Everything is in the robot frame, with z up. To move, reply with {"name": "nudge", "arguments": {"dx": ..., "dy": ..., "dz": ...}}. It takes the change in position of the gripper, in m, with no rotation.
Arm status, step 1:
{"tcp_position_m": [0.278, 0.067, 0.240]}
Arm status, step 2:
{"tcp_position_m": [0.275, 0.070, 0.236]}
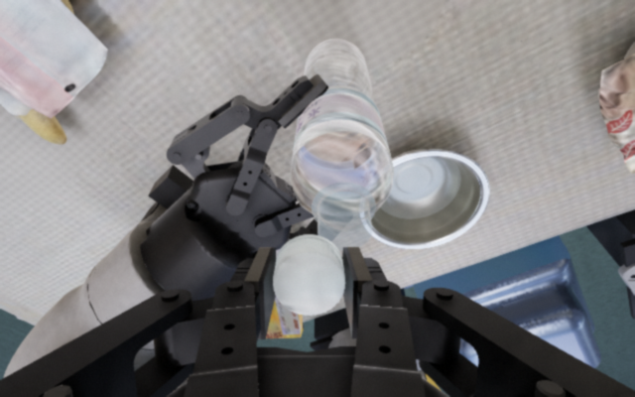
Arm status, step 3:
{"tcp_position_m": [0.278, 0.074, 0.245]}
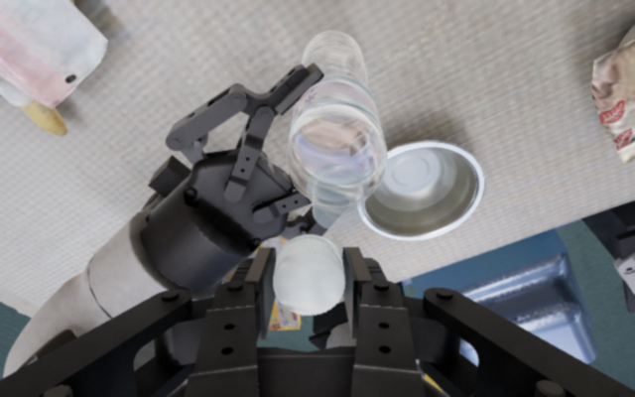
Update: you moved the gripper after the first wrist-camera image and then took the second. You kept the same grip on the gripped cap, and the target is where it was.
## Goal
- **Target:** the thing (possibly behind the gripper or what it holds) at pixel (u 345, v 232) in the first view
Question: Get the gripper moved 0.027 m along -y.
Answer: {"name": "nudge", "arguments": {"dx": 0.000, "dy": -0.027, "dz": 0.000}}
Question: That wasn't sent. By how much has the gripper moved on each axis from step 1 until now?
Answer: [0.000, 0.007, 0.005]
